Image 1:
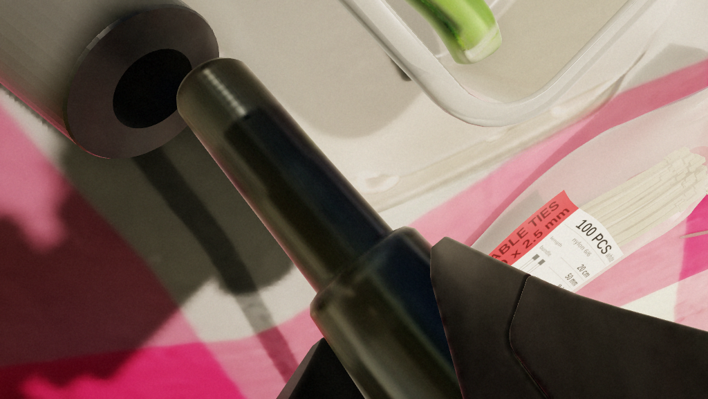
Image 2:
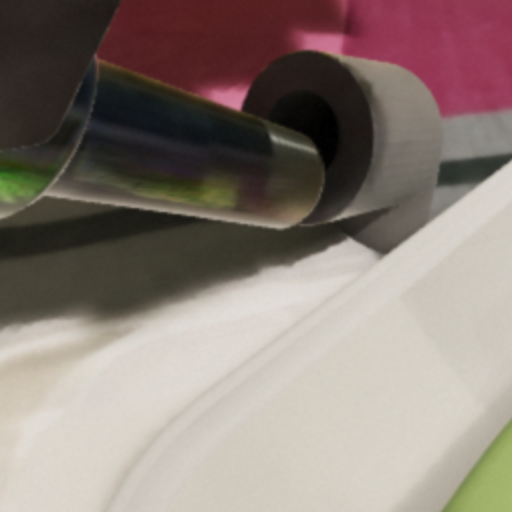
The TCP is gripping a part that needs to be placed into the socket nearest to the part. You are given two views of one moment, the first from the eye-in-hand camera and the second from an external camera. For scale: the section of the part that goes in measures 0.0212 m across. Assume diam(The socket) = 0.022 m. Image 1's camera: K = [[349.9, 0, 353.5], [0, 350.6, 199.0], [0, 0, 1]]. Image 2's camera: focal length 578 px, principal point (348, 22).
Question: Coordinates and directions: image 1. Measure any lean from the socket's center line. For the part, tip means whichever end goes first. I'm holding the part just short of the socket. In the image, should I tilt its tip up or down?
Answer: Down
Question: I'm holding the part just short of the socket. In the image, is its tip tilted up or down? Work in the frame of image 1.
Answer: Up
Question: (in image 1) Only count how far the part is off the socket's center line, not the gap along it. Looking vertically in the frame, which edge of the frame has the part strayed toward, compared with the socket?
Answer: The top edge
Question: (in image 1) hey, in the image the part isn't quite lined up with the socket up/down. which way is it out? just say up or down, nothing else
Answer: up
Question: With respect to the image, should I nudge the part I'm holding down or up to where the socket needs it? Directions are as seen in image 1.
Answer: down
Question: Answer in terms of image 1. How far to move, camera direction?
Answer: 5 mm toward the camera.
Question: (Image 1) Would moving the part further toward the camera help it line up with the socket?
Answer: Yes
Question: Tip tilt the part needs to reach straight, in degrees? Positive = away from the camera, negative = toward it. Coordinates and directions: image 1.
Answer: -8°
